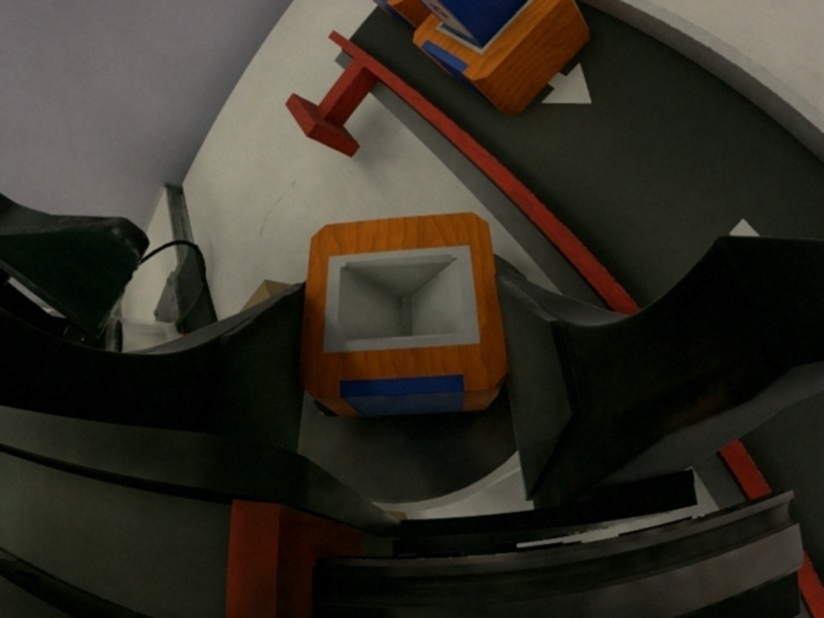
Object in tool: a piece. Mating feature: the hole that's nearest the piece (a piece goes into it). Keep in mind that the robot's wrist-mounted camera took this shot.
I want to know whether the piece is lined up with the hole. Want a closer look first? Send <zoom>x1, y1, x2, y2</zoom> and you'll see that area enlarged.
<zoom>250, 120, 650, 520</zoom>
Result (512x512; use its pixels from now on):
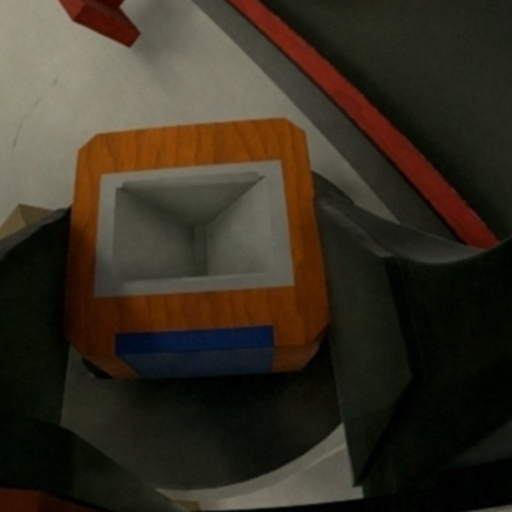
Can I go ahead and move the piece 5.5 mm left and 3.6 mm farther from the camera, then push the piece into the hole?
No. Swing the piece's tail end 12.3° farther from the camera, pivoting on its leading end. Twist it 5.0° clockwise, as seen from its tail end. Then make that move, and guide it straight in.
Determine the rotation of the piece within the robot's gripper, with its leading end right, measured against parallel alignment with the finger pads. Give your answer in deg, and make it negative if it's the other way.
0.1
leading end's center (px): (203, 273)
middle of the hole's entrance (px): (189, 287)
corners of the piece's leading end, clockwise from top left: (107, 191), (297, 176), (318, 369), (99, 379)
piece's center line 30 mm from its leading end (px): (191, 229)
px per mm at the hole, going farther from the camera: 2.6
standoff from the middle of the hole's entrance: 10.6 mm
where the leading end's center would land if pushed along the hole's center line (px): (209, 291)
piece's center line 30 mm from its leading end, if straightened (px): (184, 209)
